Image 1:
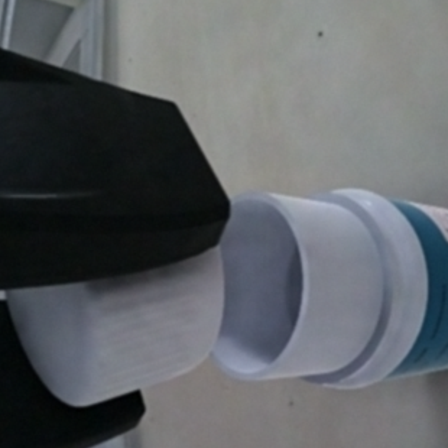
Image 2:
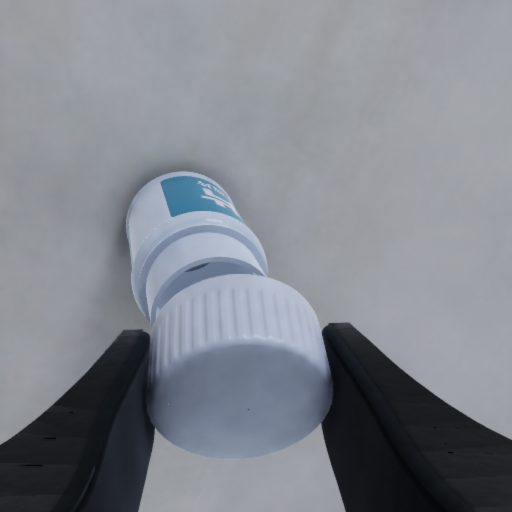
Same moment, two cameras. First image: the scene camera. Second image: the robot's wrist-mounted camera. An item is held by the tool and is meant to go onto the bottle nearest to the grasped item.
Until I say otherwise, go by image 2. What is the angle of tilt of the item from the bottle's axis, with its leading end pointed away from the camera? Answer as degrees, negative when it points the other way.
-11
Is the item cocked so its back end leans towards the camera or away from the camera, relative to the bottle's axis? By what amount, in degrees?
away, 11°
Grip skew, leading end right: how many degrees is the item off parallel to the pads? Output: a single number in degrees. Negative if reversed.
-2
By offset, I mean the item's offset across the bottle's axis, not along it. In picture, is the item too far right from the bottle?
Yes
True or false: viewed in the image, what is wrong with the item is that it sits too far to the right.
True
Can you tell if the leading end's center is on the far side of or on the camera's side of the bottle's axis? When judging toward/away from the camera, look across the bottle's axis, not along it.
camera's side
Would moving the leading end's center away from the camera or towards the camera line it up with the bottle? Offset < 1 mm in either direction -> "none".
away
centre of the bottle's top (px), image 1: (243, 285)
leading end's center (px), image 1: (148, 255)
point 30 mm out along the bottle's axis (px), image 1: (64, 272)
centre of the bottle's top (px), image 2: (215, 316)
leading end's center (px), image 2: (235, 338)
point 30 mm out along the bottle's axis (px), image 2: (241, 388)
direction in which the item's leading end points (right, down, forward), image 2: [-0.09, -0.60, 0.80]
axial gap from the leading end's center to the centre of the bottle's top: 17 mm
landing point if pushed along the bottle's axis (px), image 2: (221, 302)
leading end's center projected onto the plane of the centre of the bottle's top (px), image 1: (240, 263)
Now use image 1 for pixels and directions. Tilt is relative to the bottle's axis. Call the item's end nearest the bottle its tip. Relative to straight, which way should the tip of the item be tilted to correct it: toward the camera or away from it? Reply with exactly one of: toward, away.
toward
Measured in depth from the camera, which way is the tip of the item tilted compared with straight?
Away from the camera
